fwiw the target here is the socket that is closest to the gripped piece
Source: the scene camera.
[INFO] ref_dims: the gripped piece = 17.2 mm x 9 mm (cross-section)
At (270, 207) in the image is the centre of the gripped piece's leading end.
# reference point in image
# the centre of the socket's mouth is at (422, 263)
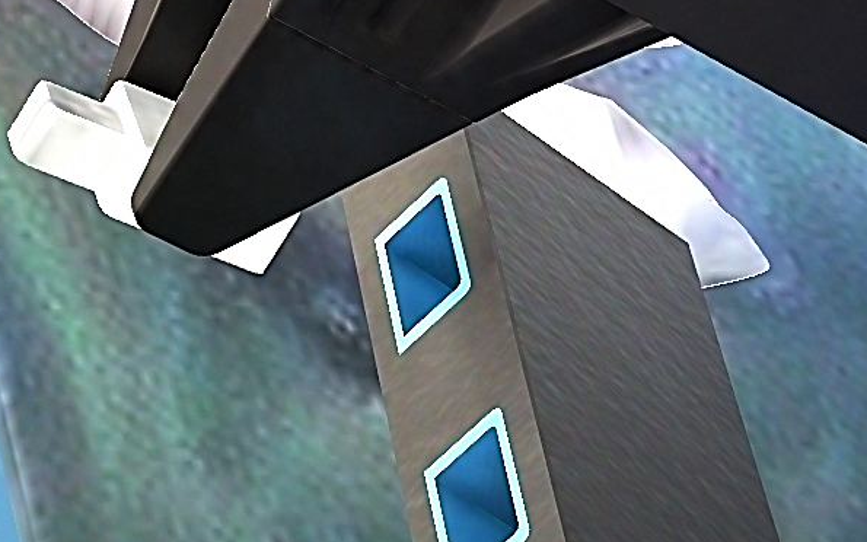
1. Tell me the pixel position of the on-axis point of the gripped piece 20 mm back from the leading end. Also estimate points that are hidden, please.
(121, 148)
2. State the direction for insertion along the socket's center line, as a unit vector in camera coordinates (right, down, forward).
[0.68, 0.50, 0.53]
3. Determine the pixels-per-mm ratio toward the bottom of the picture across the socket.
8.4
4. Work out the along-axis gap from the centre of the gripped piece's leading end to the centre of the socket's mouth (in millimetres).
22
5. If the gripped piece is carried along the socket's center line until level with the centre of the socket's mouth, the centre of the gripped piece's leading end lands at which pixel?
(408, 299)
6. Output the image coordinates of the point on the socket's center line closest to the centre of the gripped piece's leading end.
(285, 170)
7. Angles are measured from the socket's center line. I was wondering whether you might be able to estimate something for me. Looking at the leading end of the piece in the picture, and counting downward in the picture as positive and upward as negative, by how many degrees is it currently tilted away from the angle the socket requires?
-10.9°
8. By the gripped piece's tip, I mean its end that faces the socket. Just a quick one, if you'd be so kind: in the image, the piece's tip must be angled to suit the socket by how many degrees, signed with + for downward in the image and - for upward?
+10.9°
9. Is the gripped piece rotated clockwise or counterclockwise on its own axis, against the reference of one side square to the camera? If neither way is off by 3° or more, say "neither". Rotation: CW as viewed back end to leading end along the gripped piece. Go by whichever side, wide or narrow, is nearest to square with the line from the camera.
clockwise
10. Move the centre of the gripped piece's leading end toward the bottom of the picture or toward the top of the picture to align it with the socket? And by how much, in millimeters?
4 mm up
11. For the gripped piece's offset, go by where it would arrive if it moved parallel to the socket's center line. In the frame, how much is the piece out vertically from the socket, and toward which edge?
4 mm, toward the bottom edge
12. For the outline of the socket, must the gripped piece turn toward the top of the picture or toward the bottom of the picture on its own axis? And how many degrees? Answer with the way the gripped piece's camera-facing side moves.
7.2° down
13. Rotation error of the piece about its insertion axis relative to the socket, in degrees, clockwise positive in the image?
-7.2
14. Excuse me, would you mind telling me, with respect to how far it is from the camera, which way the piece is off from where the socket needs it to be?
Too near the camera
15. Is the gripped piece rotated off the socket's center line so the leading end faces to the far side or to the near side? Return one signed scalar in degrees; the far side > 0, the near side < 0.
-2.5
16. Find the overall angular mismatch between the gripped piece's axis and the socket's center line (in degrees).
11.2
